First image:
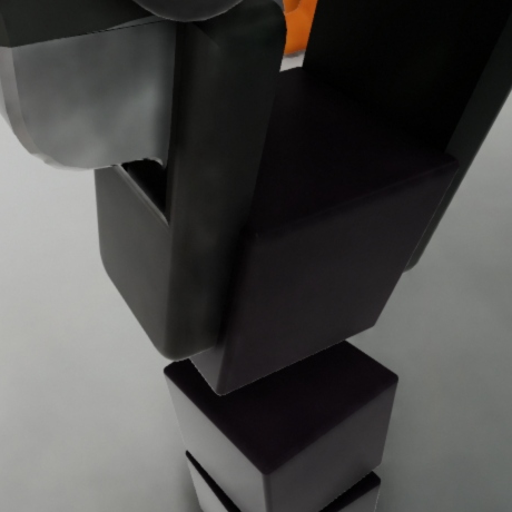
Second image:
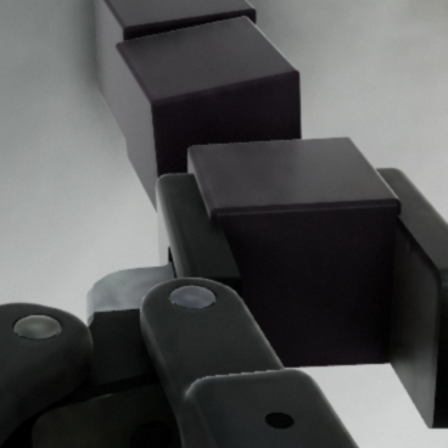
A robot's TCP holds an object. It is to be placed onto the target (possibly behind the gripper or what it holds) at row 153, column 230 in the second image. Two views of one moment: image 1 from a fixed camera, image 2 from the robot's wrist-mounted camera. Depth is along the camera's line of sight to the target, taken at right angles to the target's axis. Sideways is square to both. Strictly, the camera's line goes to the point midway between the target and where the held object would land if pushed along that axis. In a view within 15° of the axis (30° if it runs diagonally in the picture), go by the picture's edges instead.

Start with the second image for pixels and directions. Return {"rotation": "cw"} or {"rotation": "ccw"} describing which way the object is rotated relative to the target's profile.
{"rotation": "cw"}

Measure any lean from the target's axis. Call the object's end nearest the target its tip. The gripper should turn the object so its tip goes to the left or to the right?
So the tip goes to the left.

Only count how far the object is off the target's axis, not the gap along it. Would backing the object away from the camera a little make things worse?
Yes

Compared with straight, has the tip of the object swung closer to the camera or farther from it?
farther

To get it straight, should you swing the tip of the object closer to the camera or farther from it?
closer

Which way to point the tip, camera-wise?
Toward the camera.
